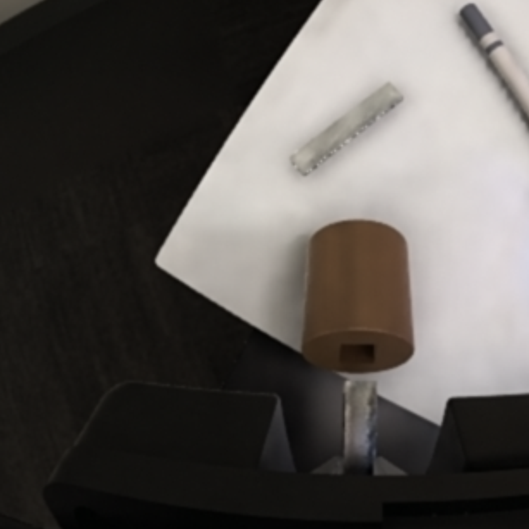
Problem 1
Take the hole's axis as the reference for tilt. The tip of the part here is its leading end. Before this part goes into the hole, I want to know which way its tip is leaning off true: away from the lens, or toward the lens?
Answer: Toward the lens

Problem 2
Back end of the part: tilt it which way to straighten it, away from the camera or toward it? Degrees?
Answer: Toward the camera, 16°
